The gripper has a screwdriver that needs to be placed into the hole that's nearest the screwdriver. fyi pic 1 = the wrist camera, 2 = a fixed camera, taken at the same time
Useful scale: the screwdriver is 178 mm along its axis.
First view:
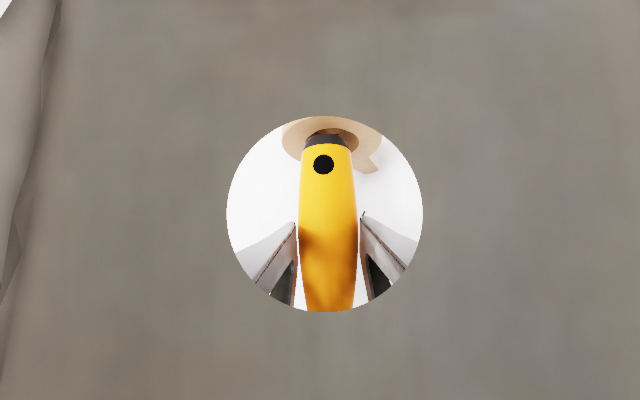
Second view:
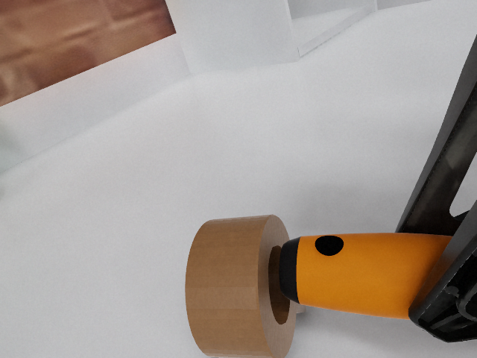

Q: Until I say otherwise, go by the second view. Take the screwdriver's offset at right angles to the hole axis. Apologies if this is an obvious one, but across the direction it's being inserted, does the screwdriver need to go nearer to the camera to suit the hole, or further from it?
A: further
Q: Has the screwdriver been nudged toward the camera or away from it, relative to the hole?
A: Toward it
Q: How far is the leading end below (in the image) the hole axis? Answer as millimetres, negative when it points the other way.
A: -5.2
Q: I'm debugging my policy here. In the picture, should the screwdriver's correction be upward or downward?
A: Downward
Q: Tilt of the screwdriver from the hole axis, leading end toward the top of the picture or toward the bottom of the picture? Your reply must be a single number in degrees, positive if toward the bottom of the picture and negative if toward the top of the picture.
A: -5
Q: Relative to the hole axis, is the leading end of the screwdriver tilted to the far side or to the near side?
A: near side
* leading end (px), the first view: [325, 141]
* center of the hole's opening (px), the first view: [331, 144]
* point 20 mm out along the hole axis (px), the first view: [333, 181]
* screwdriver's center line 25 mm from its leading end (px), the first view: [327, 193]
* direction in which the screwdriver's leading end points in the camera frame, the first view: [-0.02, -0.97, 0.23]
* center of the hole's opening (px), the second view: [280, 284]
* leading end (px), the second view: [283, 268]
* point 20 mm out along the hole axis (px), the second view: [336, 283]
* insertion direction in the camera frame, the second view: [-0.93, 0.11, 0.36]
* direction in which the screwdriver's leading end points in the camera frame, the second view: [-0.95, 0.02, 0.31]
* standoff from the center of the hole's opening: 4.0 mm
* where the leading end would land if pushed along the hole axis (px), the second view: [272, 269]
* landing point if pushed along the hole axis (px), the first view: [325, 134]
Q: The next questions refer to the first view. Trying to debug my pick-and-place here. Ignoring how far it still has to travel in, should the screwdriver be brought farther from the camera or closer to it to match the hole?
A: Farther
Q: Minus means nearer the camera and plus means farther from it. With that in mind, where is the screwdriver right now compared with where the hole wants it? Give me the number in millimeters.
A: -10.0 mm
